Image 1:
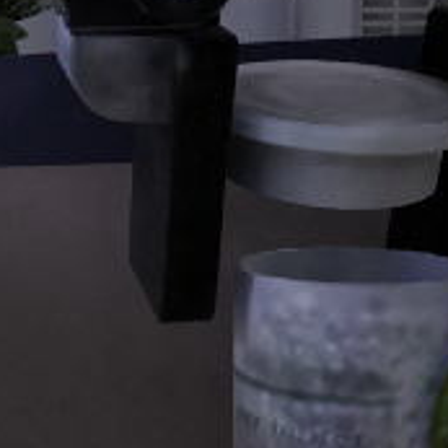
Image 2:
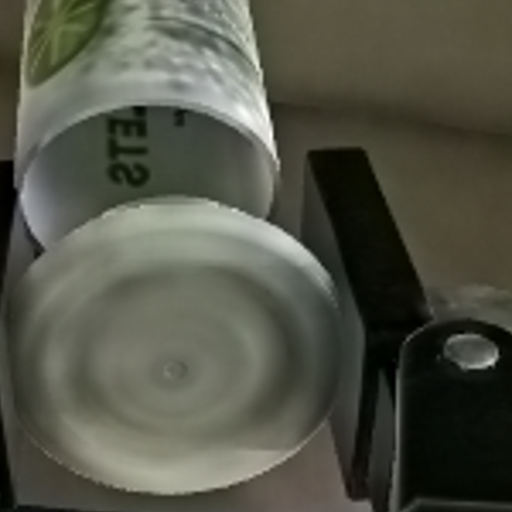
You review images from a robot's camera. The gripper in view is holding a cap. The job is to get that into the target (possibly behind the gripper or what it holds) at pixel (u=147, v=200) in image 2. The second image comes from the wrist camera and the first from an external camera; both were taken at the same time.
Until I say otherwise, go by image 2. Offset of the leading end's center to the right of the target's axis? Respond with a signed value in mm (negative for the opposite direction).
1.7
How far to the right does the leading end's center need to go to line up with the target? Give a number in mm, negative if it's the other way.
-1.7
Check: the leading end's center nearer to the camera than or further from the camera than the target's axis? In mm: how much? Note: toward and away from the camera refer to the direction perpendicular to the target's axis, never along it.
Further, 4.4 mm
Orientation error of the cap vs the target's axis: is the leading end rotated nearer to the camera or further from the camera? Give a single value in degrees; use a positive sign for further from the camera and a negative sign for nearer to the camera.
16
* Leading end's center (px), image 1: (324, 171)
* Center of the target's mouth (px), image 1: (351, 264)
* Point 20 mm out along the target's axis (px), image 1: (354, 107)
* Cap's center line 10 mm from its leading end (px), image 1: (335, 96)
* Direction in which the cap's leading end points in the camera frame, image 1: [-0.01, 0.91, 0.41]
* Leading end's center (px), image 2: (170, 308)
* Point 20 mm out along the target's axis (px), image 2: (155, 344)
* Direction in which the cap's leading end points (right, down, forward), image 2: [-0.03, -0.46, 0.89]
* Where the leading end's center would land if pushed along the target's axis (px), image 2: (164, 227)
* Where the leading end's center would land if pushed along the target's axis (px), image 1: (323, 259)
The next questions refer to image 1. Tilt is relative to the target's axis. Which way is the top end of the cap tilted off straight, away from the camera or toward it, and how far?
Toward the camera, 14 degrees
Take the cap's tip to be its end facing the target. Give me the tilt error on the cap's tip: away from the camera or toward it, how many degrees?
Away from the camera, 14°
